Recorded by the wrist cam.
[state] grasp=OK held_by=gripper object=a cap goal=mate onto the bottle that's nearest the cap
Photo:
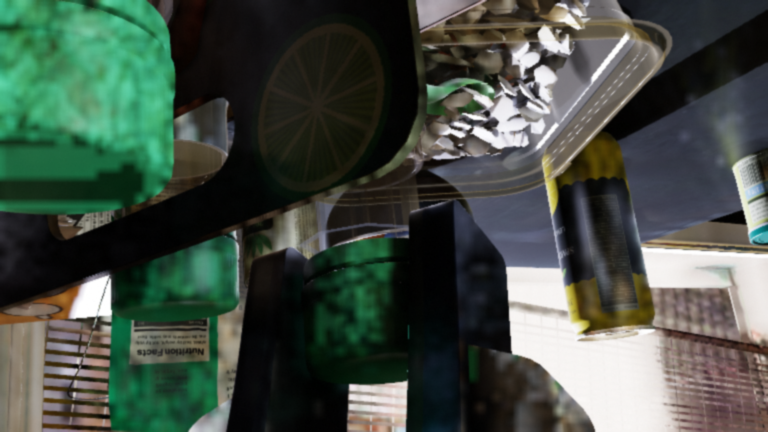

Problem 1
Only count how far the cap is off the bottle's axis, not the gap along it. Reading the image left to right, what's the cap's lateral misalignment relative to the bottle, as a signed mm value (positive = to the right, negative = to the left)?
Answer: +2 mm
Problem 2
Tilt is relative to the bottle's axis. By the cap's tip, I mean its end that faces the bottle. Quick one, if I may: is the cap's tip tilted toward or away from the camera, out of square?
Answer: Away
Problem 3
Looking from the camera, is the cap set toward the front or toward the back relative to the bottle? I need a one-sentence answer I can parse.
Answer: It is set toward the back.
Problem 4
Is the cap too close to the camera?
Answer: No.
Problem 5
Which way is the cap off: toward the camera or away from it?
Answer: Away from the camera, 2 mm.
